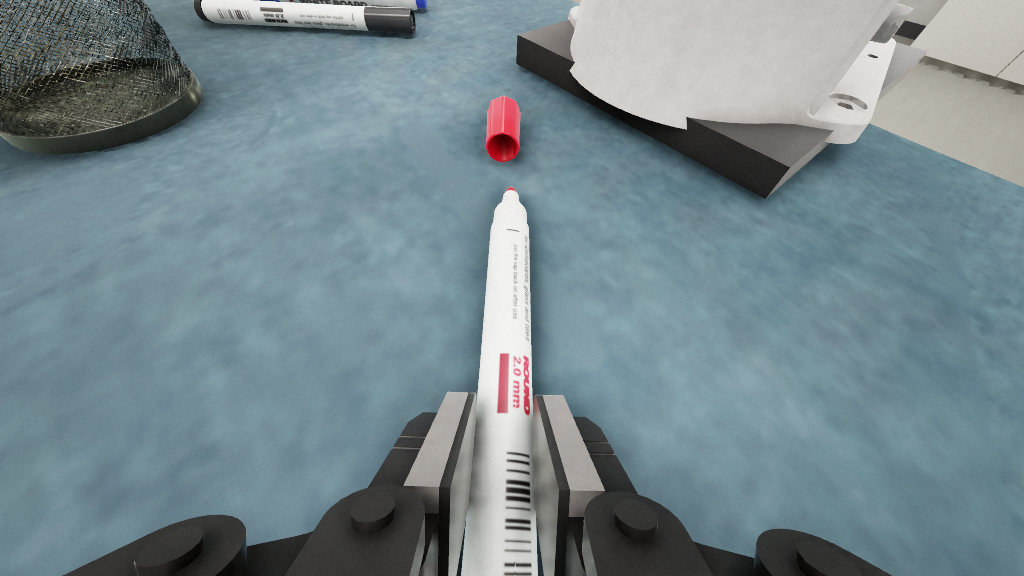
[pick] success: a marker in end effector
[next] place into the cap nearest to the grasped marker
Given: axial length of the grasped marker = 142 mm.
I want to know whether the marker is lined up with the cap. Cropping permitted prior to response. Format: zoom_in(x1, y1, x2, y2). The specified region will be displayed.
zoom_in(450, 110, 580, 240)
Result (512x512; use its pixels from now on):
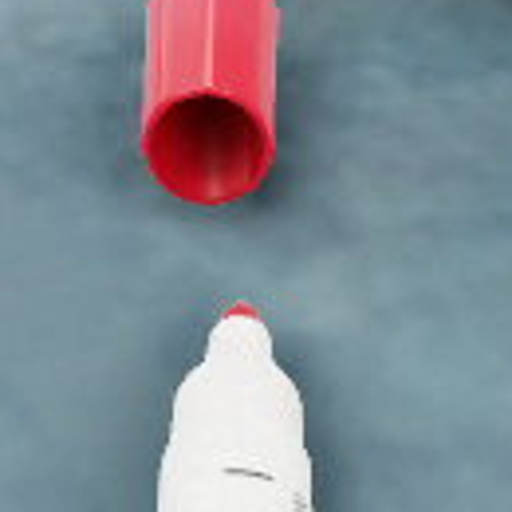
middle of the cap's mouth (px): (207, 148)
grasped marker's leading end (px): (240, 307)
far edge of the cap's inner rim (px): (206, 199)
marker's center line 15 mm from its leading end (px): (238, 397)

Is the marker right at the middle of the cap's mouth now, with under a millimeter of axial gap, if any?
no
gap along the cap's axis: 24.4 mm
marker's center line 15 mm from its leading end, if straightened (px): (239, 401)
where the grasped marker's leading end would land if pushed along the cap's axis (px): (242, 175)

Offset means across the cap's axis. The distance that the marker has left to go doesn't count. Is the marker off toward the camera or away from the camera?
away from the camera

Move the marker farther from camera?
No

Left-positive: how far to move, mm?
4.2 mm
